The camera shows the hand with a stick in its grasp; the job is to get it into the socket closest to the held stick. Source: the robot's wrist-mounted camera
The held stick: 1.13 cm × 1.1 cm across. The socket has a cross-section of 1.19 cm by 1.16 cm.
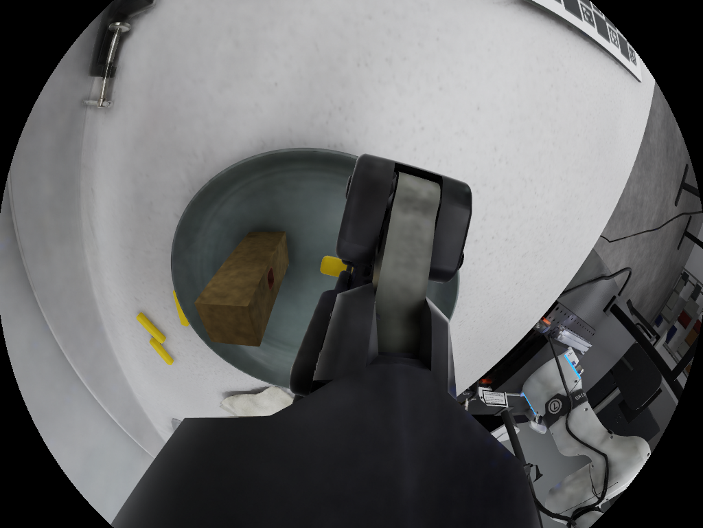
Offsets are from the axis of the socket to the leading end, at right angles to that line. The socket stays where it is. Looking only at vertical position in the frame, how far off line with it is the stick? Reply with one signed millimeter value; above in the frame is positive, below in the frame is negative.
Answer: +9.7 mm
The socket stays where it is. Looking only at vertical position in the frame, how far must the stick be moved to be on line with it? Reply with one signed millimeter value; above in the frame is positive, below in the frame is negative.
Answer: -9.7 mm
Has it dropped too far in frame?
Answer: No
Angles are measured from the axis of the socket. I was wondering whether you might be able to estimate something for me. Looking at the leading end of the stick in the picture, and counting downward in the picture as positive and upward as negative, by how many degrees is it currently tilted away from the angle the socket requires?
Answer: -13°
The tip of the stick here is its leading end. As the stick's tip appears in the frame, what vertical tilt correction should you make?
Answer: Tip tilted down
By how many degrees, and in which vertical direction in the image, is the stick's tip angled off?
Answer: 13° up
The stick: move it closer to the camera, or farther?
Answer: Closer
